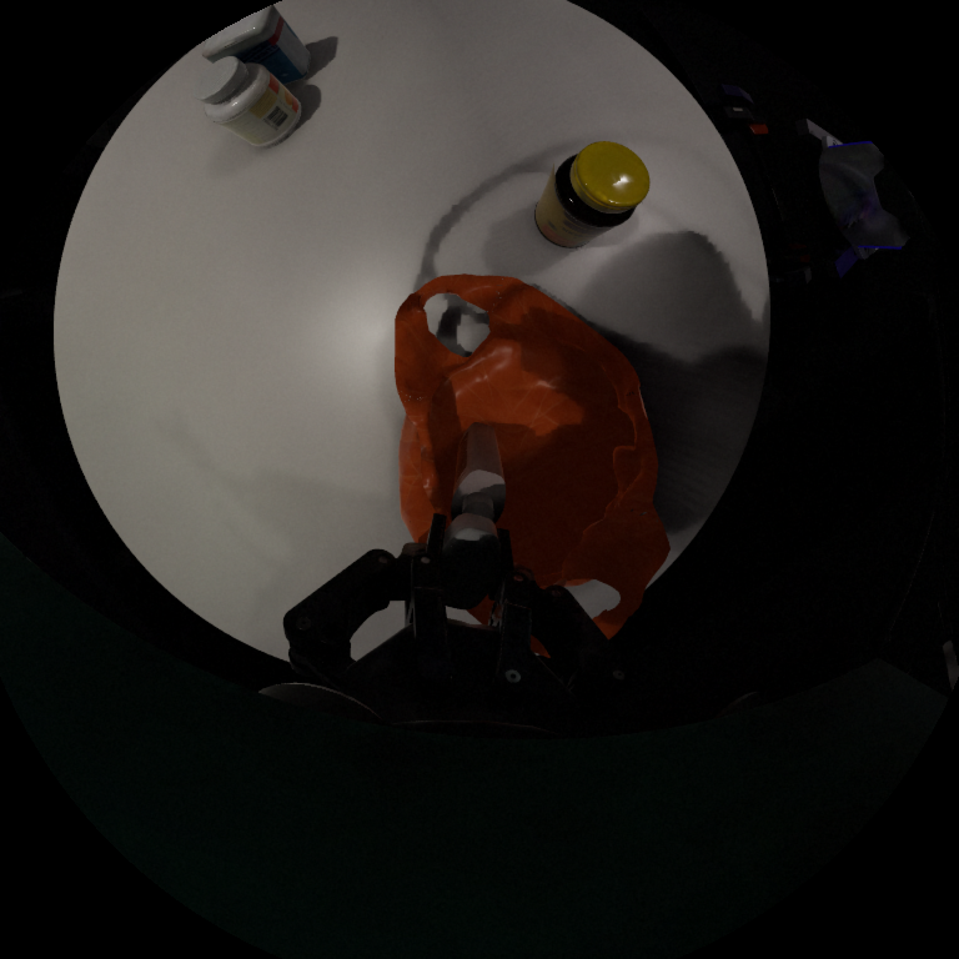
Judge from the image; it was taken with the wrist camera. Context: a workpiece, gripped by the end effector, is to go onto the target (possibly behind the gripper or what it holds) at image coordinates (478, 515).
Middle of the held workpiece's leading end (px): (466, 553)
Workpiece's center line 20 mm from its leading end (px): (467, 571)
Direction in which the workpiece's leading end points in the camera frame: [-0.07, -0.25, 0.96]
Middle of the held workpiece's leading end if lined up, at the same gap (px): (478, 536)
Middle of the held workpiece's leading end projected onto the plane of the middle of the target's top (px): (466, 531)
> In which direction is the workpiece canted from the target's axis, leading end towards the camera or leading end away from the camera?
Away
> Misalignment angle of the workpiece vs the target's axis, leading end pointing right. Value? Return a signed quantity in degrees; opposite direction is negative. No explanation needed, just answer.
-3
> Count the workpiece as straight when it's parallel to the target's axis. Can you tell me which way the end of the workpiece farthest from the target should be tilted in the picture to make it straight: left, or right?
Left
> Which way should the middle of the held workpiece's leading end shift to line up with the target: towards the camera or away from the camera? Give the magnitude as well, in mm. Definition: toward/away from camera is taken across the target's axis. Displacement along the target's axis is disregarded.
Towards, 10.8 mm
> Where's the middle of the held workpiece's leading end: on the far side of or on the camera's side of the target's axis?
Far side
